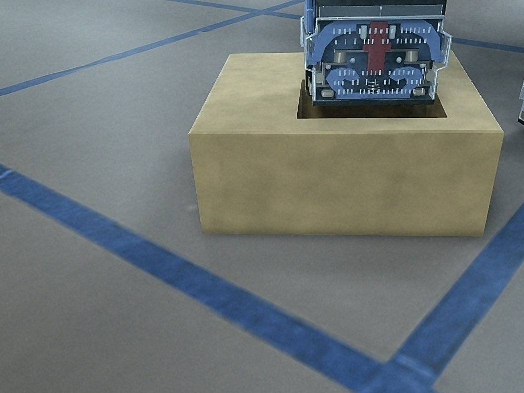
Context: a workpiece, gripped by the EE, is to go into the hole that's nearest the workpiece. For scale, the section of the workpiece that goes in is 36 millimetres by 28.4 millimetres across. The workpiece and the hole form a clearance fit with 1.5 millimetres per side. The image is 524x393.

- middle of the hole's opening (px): (367, 96)
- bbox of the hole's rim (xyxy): [296, 77, 447, 118]
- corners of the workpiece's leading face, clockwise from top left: (303, 77), (415, 75), (438, 105), (307, 107)
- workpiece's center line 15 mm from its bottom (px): (369, 34)
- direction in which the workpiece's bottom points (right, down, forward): [0.01, 0.85, 0.53]
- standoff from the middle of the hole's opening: 2.0 mm
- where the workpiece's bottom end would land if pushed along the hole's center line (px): (365, 96)
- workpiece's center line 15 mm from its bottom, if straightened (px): (368, 35)
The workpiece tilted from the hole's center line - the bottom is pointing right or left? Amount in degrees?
1 degree left
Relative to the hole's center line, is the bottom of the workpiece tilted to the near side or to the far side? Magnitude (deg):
3 degrees to the near side
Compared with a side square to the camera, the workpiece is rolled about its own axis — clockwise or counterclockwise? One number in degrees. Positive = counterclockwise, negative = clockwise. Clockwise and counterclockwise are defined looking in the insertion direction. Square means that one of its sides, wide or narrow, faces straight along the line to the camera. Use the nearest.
9
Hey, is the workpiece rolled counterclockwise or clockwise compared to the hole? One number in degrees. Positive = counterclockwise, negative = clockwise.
5
